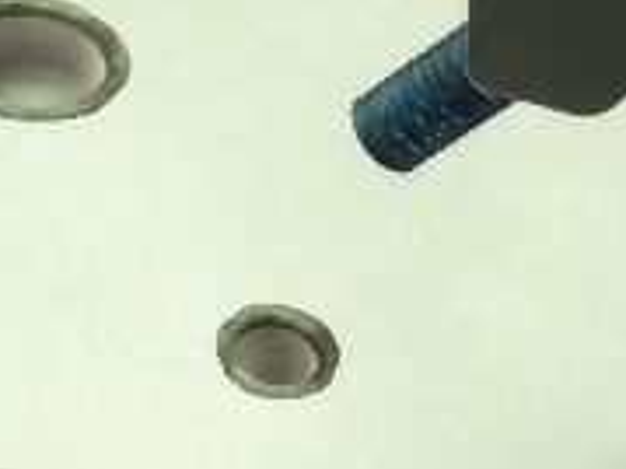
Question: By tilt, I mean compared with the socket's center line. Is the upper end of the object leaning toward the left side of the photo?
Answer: No
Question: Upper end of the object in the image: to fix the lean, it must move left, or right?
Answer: left
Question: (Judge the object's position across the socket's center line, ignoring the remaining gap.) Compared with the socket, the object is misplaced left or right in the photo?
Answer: Right
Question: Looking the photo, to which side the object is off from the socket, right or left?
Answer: Right
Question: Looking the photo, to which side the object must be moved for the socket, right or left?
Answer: Left
